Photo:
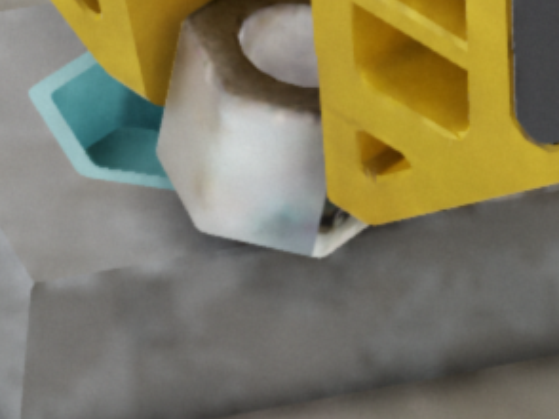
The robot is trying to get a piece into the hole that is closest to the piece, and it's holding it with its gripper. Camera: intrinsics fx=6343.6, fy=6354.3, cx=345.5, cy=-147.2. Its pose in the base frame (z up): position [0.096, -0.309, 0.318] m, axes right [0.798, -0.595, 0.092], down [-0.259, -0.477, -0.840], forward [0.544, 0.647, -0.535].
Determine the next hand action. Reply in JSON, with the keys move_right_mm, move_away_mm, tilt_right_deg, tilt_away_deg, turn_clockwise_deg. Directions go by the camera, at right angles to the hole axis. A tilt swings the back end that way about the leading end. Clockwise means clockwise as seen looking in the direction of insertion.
{"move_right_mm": -8.6, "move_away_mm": 11.8, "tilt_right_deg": -5, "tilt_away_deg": 4, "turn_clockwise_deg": 0}
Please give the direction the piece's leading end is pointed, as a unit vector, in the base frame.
[-0.02, 0.11, -0.99]
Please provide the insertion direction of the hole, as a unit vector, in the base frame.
[0.00, 0.00, -1.00]
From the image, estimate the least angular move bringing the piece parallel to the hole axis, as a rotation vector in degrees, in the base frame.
[-6, -1, 0]
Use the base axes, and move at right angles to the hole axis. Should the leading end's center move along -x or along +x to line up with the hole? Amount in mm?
+x, 1 mm
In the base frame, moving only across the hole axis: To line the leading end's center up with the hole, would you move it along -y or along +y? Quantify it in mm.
+y, 15 mm
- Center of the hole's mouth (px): [175, 112]
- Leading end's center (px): [275, 177]
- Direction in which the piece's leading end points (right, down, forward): [-0.17, 0.79, 0.59]
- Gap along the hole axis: 3 mm
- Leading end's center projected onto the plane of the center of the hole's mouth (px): [272, 206]
